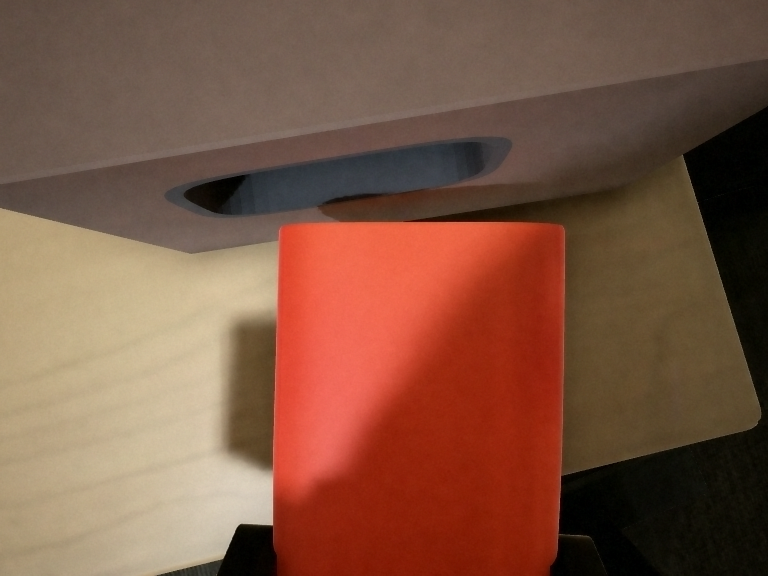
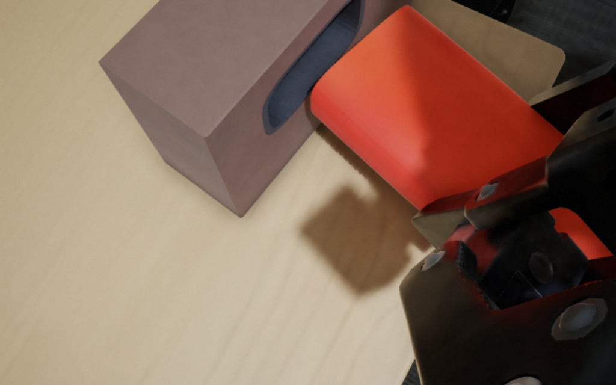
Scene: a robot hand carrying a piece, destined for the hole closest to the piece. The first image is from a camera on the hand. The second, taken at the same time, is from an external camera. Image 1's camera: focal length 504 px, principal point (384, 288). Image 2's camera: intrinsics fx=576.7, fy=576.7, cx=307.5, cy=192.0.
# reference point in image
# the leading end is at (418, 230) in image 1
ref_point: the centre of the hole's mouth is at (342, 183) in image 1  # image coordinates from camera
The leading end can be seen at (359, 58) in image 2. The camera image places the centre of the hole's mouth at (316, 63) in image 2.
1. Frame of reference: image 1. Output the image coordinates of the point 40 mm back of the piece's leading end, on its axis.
(414, 498)
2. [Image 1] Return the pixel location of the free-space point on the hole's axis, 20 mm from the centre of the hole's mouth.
(361, 319)
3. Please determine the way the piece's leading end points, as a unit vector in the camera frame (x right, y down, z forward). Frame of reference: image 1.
[0.02, -1.00, 0.03]
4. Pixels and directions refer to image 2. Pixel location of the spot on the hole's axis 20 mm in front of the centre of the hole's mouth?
(374, 100)
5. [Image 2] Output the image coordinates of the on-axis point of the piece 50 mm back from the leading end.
(492, 173)
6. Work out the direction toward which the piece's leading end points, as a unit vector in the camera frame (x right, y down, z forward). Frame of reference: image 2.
[-0.69, -0.67, 0.26]
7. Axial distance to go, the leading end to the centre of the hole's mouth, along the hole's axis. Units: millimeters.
8.0 mm
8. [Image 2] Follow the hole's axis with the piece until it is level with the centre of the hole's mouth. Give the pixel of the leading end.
(337, 45)
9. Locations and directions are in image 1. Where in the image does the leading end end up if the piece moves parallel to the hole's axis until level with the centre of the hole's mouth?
(411, 178)
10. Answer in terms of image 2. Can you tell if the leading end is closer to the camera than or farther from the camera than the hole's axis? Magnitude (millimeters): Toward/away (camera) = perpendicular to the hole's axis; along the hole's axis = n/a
Farther, 7.6 mm
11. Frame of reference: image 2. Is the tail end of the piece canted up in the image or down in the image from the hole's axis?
Down
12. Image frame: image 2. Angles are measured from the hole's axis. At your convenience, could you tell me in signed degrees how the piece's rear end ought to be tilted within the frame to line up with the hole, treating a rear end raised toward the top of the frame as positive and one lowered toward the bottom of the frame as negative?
+8.2°
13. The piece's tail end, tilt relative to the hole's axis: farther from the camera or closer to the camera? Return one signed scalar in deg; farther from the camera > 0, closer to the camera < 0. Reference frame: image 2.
-4.1
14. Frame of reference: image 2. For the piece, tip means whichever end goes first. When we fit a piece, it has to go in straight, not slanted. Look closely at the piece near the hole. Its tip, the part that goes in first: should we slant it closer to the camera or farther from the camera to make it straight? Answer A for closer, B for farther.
A
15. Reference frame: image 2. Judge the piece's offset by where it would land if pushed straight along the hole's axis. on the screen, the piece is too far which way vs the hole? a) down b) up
b
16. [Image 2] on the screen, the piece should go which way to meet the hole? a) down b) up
a
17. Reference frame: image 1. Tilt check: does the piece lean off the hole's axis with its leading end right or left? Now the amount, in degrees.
Right, 9.1 degrees
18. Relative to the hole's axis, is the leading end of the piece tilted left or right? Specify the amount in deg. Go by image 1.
Right, 9.1 degrees
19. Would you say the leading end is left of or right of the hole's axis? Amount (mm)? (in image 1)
Right, 10.3 mm
